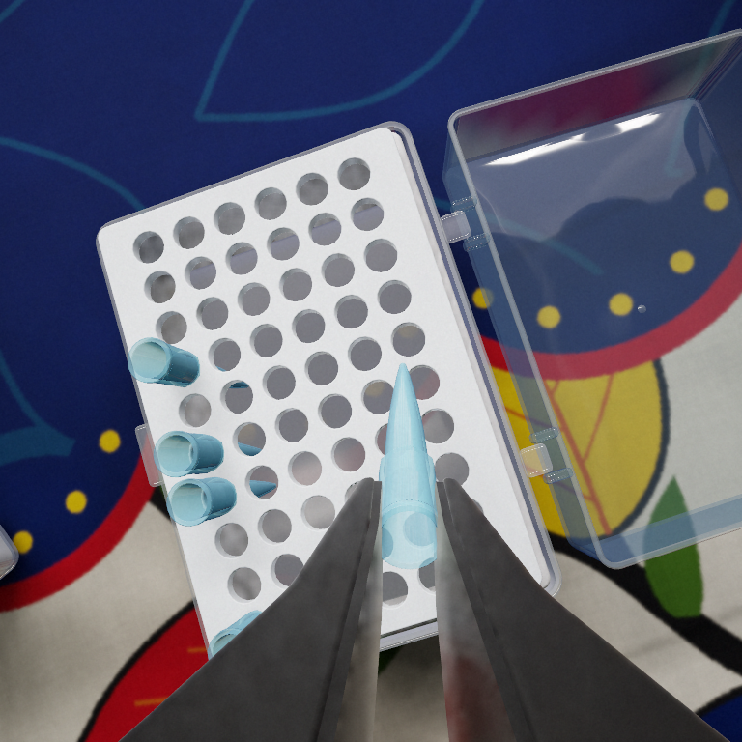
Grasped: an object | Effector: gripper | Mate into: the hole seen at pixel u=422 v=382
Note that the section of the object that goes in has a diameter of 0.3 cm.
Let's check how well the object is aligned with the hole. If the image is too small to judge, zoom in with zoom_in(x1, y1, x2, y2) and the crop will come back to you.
zoom_in(340, 290, 490, 440)
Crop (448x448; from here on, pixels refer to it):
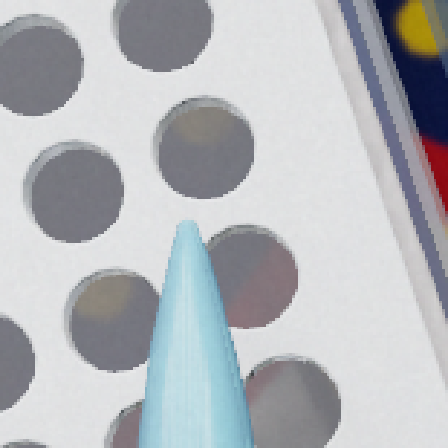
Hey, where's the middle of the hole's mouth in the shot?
(246, 277)
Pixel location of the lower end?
(187, 228)
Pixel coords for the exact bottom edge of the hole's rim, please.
(246, 329)
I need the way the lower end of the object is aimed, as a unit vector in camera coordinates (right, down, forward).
[0.03, -0.32, 0.95]
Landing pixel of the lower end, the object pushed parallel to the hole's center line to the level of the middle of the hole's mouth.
(195, 238)
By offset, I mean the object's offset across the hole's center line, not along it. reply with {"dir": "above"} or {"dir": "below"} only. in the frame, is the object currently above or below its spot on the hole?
{"dir": "above"}
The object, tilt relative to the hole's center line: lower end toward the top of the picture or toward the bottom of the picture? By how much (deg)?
25° up
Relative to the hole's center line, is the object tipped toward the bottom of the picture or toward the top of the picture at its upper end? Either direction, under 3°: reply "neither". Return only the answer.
Down
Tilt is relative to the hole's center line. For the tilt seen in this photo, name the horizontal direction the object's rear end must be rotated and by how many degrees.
Left, 5°
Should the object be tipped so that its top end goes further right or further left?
left
